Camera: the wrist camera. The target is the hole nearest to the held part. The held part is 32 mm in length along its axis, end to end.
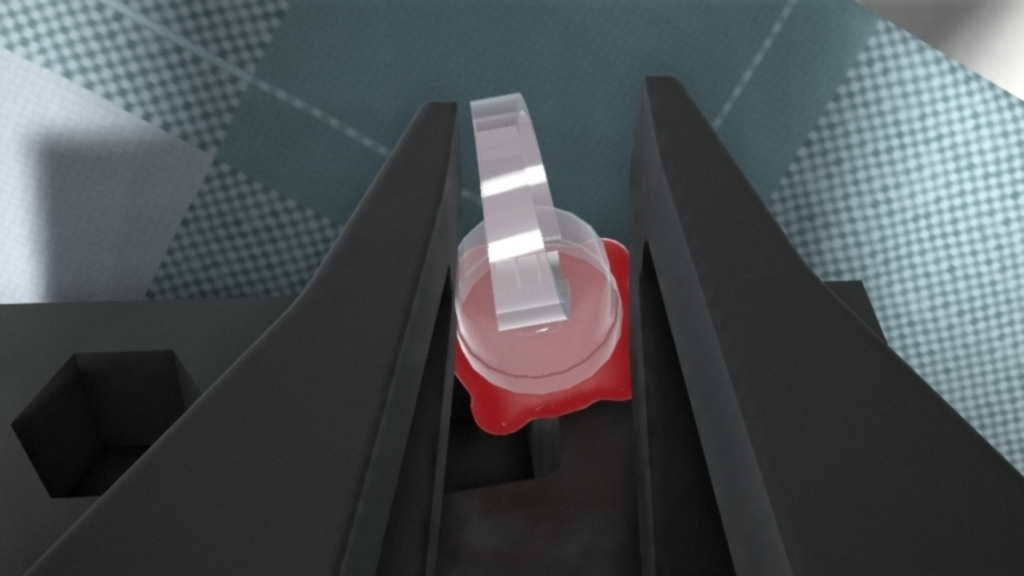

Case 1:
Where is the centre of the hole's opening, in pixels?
[462, 405]

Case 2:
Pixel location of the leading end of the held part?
[545, 335]

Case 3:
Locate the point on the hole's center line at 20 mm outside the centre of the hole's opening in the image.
[475, 289]

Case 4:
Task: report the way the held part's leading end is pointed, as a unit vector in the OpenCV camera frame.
[0.14, 0.53, 0.84]

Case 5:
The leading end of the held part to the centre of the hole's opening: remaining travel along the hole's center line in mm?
12 mm

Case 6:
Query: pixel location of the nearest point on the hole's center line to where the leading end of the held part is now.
[469, 337]

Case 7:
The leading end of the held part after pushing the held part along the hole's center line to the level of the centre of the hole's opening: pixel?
[532, 403]

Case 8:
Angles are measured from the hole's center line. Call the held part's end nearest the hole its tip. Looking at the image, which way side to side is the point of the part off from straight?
Right

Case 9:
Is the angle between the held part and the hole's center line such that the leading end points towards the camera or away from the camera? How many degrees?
Away, 10°

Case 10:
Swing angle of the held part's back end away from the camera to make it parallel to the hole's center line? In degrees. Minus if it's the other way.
+10

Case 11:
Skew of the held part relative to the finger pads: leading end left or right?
Right

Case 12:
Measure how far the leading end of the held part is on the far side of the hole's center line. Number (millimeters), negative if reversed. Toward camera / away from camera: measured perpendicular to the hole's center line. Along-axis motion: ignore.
+2

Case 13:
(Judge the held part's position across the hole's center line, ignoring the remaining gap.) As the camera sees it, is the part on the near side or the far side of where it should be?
the far side

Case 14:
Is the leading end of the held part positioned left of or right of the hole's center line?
Right

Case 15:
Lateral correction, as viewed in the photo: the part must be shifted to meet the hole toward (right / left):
Left
